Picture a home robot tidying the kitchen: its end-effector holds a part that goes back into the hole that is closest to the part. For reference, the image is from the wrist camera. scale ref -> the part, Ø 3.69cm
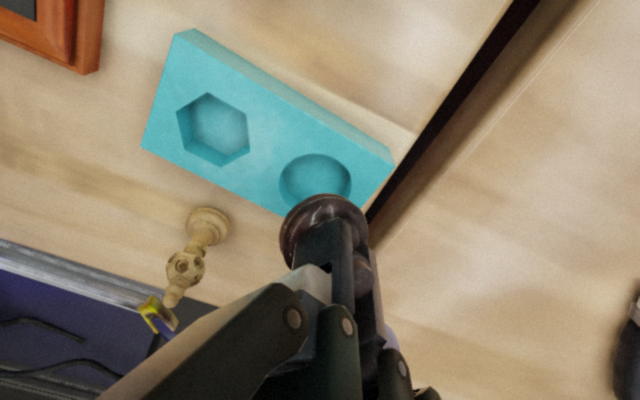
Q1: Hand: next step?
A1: Tilt the part's tail end 20° left and 14° away from the camera, pivoting on its leading end. Move the part 4.0 mm left and 3.7 mm away from the camera. Then slide it straight in.
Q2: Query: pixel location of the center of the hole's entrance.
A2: (315, 186)
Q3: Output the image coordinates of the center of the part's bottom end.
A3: (320, 232)
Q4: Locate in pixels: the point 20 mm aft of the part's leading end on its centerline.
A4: (337, 255)
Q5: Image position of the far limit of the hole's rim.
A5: (313, 216)
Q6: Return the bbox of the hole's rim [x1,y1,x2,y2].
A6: [279, 153, 351, 216]
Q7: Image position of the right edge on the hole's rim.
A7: (352, 189)
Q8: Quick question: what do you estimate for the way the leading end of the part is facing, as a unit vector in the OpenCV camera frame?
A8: [-0.33, -0.34, 0.88]
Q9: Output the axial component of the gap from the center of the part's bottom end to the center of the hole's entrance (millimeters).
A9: 42.7
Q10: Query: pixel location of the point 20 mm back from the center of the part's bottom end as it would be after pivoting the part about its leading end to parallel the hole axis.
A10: (318, 266)
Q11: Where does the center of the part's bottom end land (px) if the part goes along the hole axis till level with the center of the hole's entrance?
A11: (323, 181)
